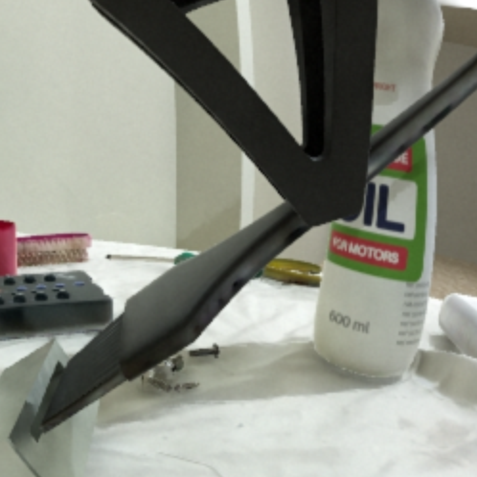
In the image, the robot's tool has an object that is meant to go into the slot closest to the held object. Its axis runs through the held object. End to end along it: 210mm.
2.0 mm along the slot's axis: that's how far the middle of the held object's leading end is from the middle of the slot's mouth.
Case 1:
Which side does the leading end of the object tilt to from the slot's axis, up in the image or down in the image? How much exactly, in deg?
5° down

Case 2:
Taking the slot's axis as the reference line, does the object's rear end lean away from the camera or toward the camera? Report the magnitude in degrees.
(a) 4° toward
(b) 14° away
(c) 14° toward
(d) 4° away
a

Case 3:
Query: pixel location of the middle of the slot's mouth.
(50, 396)

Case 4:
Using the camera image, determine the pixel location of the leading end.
(55, 393)

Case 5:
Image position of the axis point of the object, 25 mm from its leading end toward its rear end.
(122, 345)

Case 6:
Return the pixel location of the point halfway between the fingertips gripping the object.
(325, 211)

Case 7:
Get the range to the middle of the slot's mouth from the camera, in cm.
14.6 cm

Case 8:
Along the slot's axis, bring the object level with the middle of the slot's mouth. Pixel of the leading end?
(50, 396)

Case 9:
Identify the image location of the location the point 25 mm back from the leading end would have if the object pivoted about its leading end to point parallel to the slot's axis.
(128, 351)
